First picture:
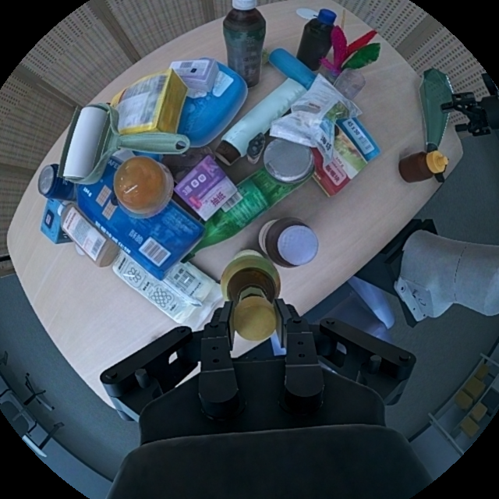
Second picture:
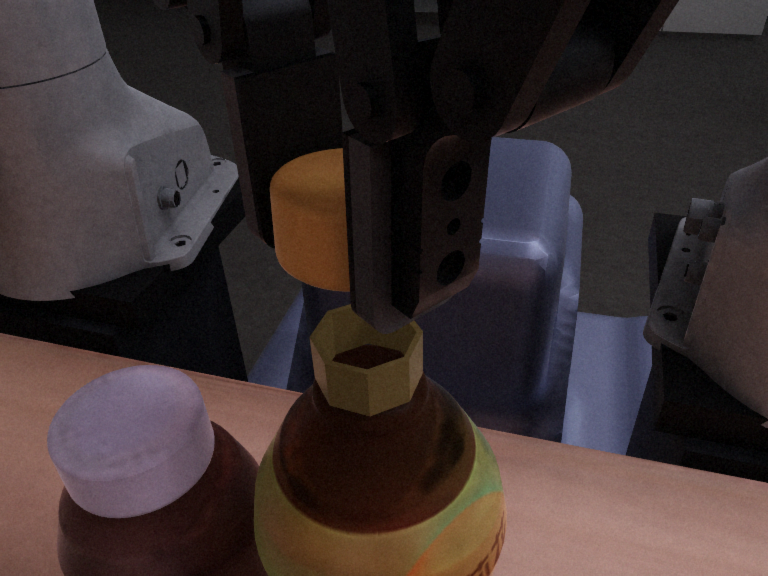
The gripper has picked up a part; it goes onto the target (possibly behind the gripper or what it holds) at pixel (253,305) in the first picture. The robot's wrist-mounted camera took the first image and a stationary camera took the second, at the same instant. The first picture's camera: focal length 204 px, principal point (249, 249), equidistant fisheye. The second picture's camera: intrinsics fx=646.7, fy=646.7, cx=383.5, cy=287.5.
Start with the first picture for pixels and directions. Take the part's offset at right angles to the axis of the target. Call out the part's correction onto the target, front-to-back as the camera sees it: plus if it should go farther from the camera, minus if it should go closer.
+1.9 mm
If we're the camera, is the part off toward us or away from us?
toward us
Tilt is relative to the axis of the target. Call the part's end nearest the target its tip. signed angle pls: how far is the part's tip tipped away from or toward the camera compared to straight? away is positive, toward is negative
-2.7°
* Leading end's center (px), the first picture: (254, 314)
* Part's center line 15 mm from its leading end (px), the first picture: (255, 323)
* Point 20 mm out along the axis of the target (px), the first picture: (253, 314)
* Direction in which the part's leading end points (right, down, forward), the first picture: [-0.02, -0.16, 0.99]
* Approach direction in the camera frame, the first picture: [-0.02, -0.11, 0.99]
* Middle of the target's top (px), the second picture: (366, 334)
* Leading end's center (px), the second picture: (352, 250)
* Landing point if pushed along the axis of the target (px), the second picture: (358, 337)
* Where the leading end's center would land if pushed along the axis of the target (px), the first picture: (253, 302)
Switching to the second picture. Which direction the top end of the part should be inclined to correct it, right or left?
It should be inclined to the left.
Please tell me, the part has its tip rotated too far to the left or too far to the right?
Too far to the left.
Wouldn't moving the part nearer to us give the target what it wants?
No
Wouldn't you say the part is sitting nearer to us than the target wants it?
Yes
